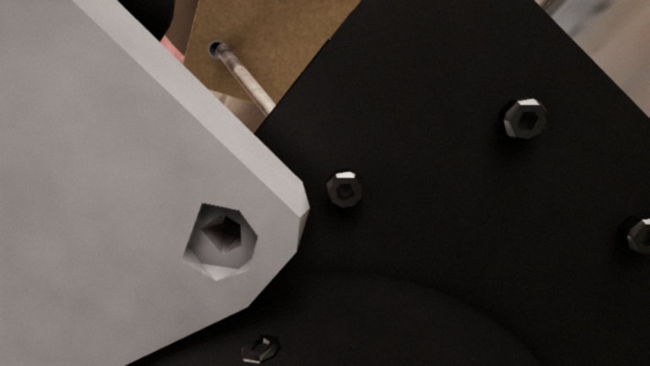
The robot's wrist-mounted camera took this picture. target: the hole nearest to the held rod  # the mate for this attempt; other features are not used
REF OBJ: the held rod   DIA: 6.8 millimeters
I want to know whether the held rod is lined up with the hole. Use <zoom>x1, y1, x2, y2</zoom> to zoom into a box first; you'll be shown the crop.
<zoom>170, 0, 270, 100</zoom>
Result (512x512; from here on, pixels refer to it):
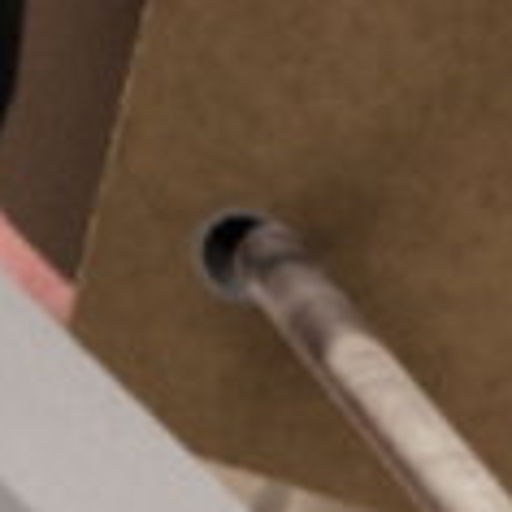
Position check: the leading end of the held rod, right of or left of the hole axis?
right
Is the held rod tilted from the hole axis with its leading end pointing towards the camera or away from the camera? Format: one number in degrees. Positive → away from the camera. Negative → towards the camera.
-5.3
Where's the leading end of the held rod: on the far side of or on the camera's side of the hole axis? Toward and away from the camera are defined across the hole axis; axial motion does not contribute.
camera's side
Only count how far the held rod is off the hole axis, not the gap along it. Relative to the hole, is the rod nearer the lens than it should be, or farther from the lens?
Nearer
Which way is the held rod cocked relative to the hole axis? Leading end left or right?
left
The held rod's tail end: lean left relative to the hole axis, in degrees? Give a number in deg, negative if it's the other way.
-25.4
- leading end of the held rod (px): (266, 257)
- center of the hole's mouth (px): (244, 256)
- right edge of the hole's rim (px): (286, 265)
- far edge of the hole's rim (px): (239, 296)
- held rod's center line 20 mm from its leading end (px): (349, 359)
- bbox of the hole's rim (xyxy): [202, 215, 285, 296]
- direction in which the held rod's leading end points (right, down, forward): [-0.53, -0.66, 0.53]
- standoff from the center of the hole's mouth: 3.0 mm
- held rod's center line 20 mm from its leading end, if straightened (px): (257, 331)
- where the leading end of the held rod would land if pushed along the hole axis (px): (267, 246)
